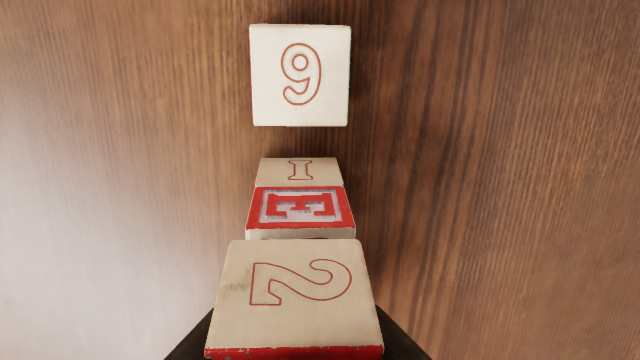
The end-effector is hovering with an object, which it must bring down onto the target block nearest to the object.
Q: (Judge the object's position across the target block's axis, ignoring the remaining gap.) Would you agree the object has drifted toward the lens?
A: Yes

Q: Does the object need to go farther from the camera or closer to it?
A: Farther from the camera, by 4.6 mm.

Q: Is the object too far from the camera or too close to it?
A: Too close to the camera, by 4.6 mm.

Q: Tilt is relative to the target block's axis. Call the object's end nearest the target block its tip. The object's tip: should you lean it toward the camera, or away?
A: away

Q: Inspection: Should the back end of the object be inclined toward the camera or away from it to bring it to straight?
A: The back end should be inclined 7° toward the camera.

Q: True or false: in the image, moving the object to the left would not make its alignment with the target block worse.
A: False
